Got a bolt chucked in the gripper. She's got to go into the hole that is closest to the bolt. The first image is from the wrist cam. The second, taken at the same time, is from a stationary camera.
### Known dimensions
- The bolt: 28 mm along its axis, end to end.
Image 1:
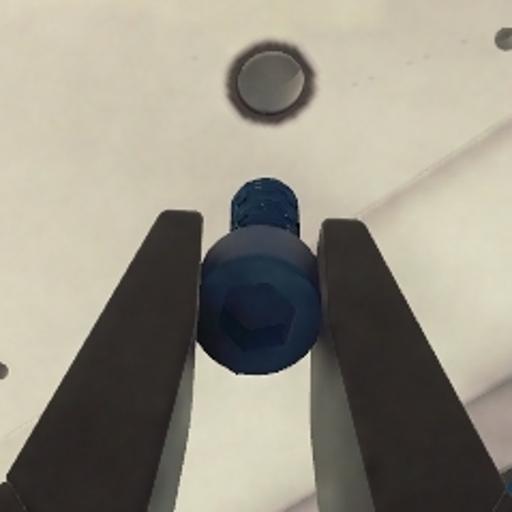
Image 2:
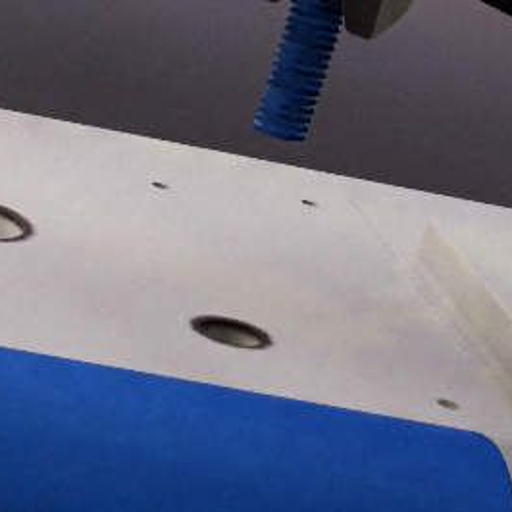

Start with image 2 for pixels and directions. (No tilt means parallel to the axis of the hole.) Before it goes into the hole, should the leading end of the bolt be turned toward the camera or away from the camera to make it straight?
away

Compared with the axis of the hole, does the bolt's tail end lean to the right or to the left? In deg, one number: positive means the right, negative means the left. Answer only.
2

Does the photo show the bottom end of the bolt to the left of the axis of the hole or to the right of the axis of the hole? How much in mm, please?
1 mm left

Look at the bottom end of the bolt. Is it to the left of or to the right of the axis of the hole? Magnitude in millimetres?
1 mm left
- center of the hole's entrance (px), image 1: (270, 84)
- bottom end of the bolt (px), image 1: (265, 208)
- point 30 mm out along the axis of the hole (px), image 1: (266, 183)
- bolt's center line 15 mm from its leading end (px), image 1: (261, 260)
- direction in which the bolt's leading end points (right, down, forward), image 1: [-0.07, -0.32, 0.94]
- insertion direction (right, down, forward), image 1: [-0.06, -0.43, 0.90]
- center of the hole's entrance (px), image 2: (231, 332)
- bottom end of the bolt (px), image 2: (277, 135)
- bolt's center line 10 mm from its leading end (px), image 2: (299, 66)
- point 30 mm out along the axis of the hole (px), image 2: (285, 138)
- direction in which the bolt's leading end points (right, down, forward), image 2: [-0.28, 0.92, 0.27]
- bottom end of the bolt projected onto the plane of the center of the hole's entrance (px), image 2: (221, 335)
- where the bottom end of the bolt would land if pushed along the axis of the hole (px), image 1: (269, 103)
